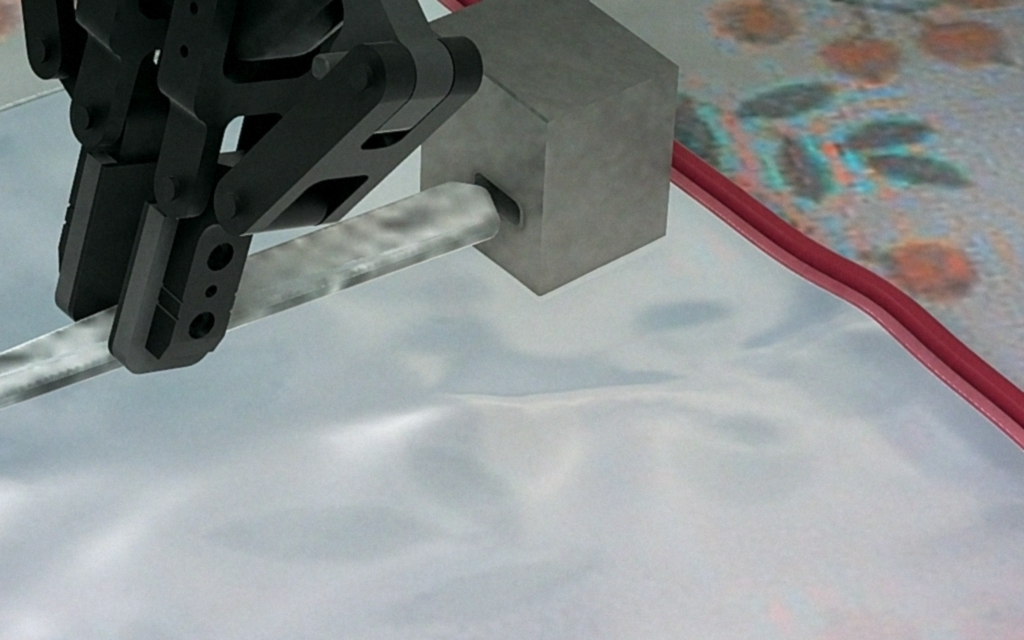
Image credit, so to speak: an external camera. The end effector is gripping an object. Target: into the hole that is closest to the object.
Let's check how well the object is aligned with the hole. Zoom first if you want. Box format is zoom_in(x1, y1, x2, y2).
zoom_in(230, 30, 570, 370)
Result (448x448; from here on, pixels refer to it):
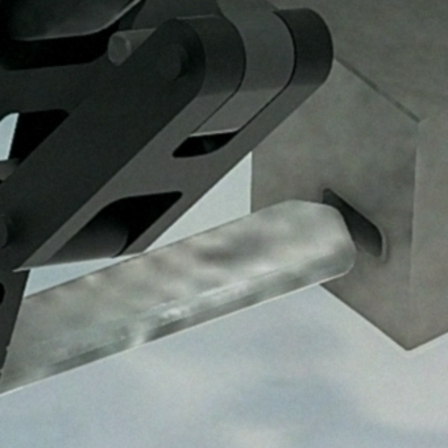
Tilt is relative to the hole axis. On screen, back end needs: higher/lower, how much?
Lower, 3°
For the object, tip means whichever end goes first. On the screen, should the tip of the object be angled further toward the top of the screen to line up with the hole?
Yes
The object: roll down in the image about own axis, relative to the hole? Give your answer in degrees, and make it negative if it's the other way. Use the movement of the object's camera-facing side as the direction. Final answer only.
15
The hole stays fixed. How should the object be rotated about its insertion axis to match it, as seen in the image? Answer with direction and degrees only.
counterclockwise 15 degrees
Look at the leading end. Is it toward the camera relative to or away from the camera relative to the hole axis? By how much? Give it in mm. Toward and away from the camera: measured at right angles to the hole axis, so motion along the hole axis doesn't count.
0 mm
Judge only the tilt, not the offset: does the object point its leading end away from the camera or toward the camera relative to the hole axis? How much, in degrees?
Away, 3°
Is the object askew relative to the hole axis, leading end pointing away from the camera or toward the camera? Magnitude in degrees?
Away, 3°
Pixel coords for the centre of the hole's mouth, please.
(352, 222)
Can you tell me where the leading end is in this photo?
(343, 225)
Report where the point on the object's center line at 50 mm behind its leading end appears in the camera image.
(100, 314)
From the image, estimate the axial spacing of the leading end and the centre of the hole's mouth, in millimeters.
2 mm
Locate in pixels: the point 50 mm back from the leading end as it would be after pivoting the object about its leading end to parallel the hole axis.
(98, 331)
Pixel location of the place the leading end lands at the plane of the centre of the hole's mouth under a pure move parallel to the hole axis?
(350, 221)
